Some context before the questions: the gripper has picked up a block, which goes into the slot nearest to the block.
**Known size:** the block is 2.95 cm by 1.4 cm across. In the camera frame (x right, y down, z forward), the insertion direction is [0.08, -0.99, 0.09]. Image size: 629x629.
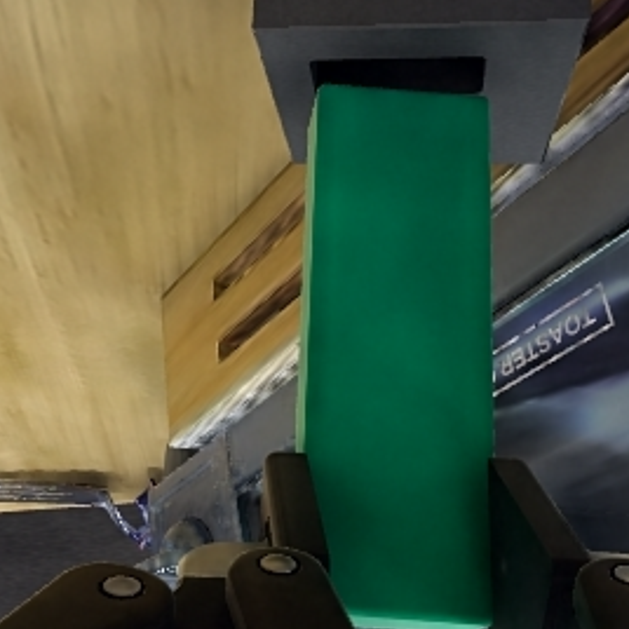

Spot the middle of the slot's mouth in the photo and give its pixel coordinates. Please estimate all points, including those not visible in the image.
(397, 77)
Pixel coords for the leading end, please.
(396, 110)
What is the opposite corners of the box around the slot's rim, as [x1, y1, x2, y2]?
[308, 56, 487, 95]
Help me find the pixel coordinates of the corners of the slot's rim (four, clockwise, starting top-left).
(308, 60), (487, 56), (482, 93), (315, 95)
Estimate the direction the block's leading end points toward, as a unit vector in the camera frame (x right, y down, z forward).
[0.07, -0.96, 0.29]
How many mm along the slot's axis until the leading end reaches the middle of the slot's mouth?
7.8 mm
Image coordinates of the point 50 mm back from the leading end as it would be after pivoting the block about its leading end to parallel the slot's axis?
(379, 390)
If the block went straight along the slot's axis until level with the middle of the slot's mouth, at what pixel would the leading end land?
(398, 68)
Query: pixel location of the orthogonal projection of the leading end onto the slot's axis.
(394, 118)
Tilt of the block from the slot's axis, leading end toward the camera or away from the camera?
Away
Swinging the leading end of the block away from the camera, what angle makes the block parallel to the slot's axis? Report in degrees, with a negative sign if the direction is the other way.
-11.4
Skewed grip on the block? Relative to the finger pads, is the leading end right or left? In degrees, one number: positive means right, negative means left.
1.7
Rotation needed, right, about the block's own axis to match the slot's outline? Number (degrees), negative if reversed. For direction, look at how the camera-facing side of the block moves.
-12.8
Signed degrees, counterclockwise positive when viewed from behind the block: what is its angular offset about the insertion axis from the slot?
-12.8
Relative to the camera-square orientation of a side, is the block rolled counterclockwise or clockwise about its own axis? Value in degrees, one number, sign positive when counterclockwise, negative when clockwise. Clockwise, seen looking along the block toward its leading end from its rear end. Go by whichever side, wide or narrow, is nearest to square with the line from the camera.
-11.8
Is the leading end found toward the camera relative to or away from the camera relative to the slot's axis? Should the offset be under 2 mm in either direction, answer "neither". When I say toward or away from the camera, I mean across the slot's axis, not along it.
Toward
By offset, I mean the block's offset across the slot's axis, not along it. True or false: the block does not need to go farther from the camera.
False
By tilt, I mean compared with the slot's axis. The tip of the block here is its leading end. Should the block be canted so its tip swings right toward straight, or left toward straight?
Right
